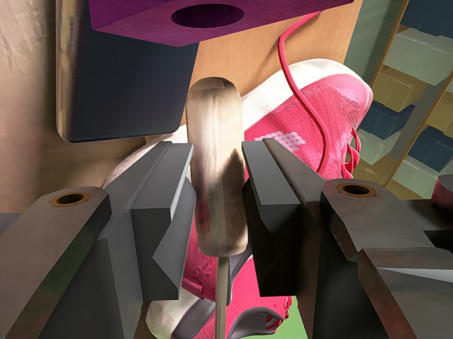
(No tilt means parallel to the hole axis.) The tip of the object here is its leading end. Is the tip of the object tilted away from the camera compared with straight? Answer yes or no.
yes
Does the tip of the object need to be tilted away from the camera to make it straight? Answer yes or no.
no
